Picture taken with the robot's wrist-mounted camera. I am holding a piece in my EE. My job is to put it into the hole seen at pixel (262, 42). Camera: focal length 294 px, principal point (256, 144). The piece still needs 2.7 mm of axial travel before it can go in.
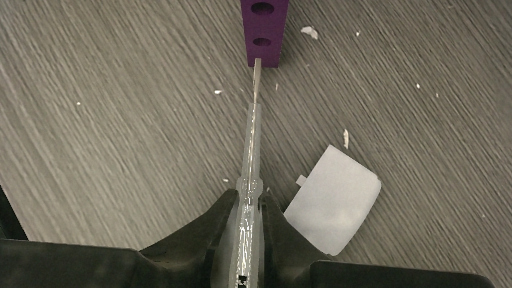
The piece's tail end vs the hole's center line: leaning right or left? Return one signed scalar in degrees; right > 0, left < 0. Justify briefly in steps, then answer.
Leading end at (258, 58)
50 mm back along its center line: (251, 159)
If it were straight, that would be at (253, 159)
The difference has a component of 2.5 px left
At about 2.07 px/mm, that's 2.5 / 2.07 = 1.2 mm
Its tail end leans asin(1.2 / 50) = 1° that way, so its leading end points right
Answer: -1
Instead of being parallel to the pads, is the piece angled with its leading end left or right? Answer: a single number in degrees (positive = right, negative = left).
1
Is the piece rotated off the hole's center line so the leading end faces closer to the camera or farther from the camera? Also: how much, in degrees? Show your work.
If it were straight, the piece would be seen about 69° from end-on
It's seen about 70° from end-on
Its tail end leans 70 - 69 = 1° farther from the camera, so its leading end points closer to the camera
Answer: 1 degree closer
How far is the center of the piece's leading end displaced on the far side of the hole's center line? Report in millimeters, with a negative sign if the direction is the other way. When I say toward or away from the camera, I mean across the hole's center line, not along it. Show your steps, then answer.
Leading end at (258, 58), hole at (262, 42)
Gap along the axis ≈ 2.7 mm
Pushed straight in, it lands at (258, 53)
Its miss has a component of 11.3 px farther from the camera
Scale that way ≈ 0.87 px/mm
Offset = 11.3 / 0.87 = 13.0 mm
Answer: 13.0
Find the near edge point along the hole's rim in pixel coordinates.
(262, 37)
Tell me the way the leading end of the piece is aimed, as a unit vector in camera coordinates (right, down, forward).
[0.07, -1.00, 0.07]
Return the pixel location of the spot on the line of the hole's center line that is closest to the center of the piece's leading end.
(261, 47)
